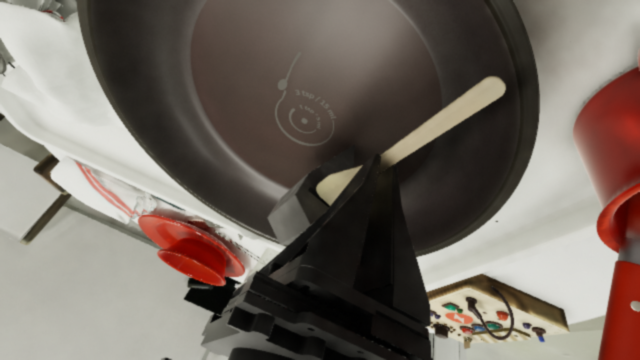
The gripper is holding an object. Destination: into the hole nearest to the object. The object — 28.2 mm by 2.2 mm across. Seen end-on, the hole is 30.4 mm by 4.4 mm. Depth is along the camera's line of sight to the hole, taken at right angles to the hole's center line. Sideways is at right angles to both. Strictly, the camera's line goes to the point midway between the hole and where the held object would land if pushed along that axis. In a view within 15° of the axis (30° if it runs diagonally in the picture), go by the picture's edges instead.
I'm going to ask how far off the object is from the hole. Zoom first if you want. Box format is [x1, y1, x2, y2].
[260, 80, 440, 260]
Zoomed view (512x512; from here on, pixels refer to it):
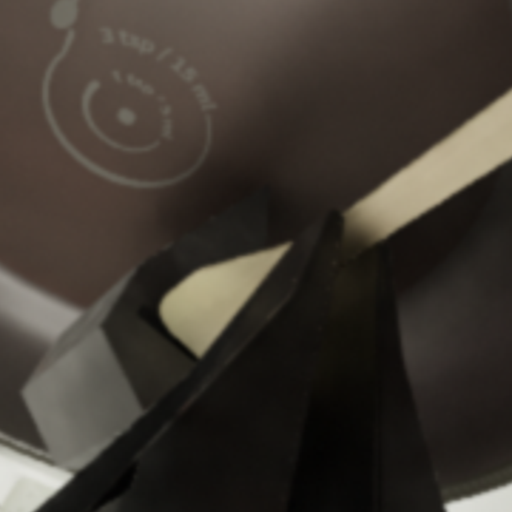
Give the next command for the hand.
Twist the object 4.5 degrees anticlockwise, as seen from its rear end. Then push it straight in.
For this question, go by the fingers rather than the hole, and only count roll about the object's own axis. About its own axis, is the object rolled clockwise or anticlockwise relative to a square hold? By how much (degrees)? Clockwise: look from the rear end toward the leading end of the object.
12.2 degrees clockwise
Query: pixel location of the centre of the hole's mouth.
(183, 344)
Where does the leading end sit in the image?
(188, 344)
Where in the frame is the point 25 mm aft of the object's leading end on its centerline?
(244, 306)
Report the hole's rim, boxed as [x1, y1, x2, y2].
[135, 302, 229, 385]
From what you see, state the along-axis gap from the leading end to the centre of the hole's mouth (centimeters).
0.09
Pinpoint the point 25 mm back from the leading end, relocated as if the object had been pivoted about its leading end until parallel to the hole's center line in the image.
(244, 307)
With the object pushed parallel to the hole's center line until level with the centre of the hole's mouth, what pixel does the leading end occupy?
(186, 346)
